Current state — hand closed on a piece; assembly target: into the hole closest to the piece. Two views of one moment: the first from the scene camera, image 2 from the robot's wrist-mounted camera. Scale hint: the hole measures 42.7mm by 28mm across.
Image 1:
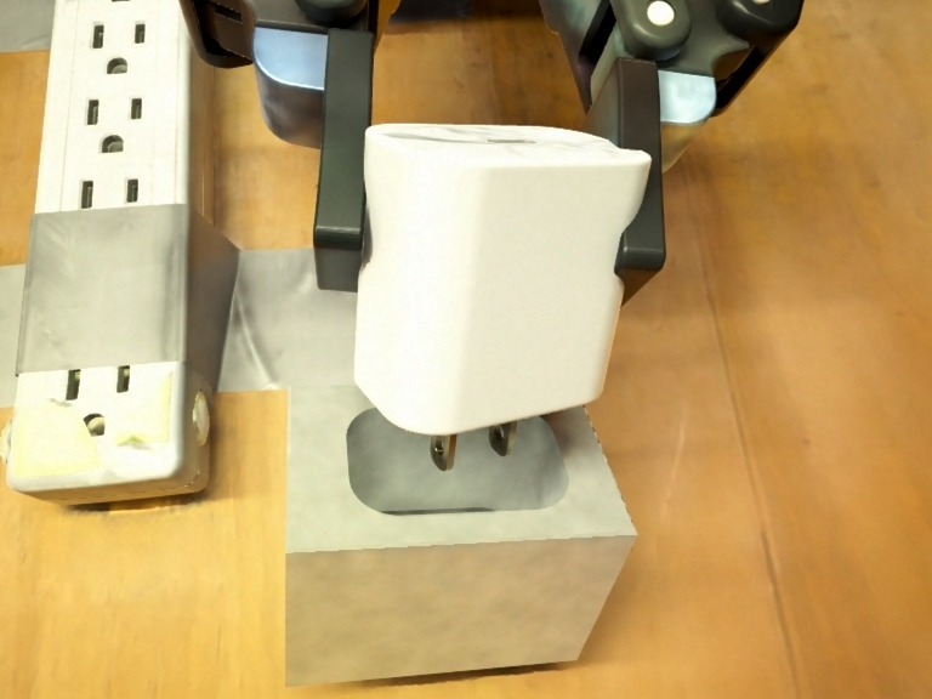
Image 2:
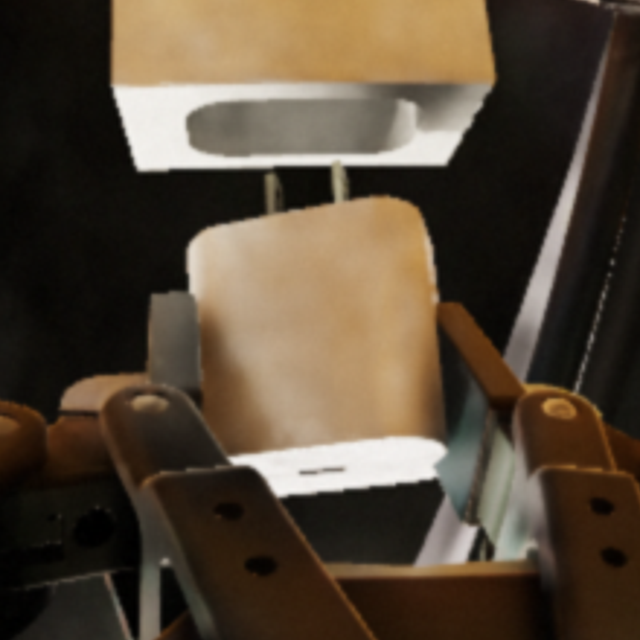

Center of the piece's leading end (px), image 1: (470, 458)
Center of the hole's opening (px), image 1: (457, 455)
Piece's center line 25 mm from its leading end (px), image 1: (486, 336)
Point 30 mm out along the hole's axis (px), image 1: (483, 335)
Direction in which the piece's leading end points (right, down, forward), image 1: [-0.11, 0.90, 0.43]
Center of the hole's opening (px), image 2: (303, 129)
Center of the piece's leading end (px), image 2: (305, 171)
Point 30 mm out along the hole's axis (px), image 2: (311, 289)
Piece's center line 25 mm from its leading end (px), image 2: (314, 291)
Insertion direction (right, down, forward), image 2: [-0.01, -0.99, 0.15]
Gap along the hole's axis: 6.0 mm
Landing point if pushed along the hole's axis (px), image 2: (304, 141)
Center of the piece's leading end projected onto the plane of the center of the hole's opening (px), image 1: (465, 480)
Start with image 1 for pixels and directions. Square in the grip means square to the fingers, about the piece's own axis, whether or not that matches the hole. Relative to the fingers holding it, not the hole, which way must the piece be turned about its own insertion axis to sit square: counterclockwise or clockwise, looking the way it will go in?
Clockwise
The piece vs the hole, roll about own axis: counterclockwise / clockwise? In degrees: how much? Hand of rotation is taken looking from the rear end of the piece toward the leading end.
19.0° counterclockwise
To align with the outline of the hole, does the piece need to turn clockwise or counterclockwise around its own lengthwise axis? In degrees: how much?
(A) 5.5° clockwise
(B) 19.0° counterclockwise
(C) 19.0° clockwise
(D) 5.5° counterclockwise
C
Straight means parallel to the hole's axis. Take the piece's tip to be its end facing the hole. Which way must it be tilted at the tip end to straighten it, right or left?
left
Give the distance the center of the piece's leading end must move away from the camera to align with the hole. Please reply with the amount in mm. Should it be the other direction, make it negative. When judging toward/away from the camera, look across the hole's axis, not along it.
5.9
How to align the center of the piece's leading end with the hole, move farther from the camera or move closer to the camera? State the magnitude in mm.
5.9 mm farther
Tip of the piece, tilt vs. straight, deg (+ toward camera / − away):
12.9°
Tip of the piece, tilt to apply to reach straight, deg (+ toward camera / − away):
-12.9°
